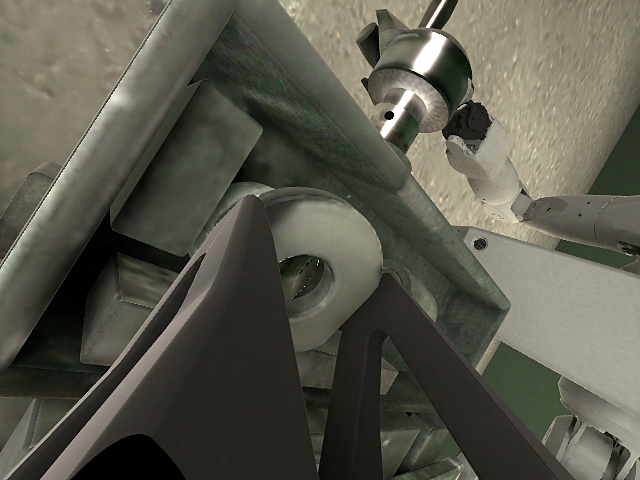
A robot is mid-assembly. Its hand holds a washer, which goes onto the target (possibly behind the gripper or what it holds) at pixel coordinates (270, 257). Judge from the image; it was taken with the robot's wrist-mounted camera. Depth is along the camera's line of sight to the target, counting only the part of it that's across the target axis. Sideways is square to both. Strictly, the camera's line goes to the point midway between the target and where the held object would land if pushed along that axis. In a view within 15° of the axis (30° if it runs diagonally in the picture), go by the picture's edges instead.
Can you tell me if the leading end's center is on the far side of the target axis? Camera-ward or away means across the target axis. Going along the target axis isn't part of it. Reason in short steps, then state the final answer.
Leading end at (292,271), target at (270,257)
Gap along the axis ≈ 16.4 mm
Pushed straight on, it lands at (265,249)
Its miss has a component of 8.1 px towards the camera
Scale that way ≈ 2.7 px/mm
Offset = 8.1 / 2.7 = 3.0 mm
Answer: no
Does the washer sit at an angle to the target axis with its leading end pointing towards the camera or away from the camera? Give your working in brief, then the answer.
Leading end at (292,271)
10 mm back along its center line: (301,294)
If it were straight, that would be at (312,288)
The difference has a component of 3.7 px towards the camera
At about 3.04 px/mm, that's 3.7 / 3.04 = 1.2 mm
Its back end leans asin(1.2 / 10) = 7° that way, so its leading end points away from the camera
Answer: away
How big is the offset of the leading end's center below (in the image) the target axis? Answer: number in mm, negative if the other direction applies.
-0.8
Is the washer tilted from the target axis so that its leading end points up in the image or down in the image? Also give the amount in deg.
up, 16°
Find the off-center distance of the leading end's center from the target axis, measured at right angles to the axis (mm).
3.1 mm
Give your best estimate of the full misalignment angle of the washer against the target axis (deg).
17°
